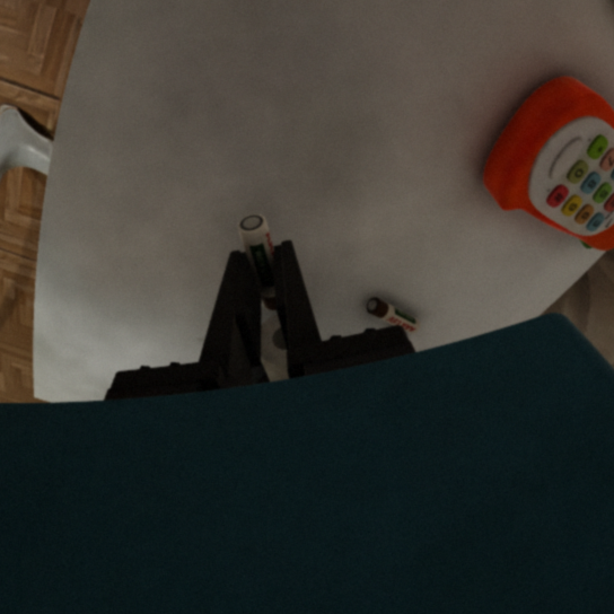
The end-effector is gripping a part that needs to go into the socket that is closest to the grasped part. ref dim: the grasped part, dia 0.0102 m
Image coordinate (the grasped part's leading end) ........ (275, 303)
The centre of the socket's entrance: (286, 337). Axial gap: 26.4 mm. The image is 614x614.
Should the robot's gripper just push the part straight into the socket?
Yes. It's lined up and straight, so guide it straight in.
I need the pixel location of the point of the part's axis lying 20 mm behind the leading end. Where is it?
(265, 270)
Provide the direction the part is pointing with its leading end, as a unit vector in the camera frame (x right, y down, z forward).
[0.16, 0.76, 0.63]
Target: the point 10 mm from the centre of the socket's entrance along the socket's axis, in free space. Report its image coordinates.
(282, 325)
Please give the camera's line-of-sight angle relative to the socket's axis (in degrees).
34
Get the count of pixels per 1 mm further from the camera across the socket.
1.8
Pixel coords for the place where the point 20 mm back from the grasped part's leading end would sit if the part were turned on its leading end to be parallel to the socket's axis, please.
(266, 271)
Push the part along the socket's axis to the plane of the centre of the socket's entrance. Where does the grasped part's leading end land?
(286, 337)
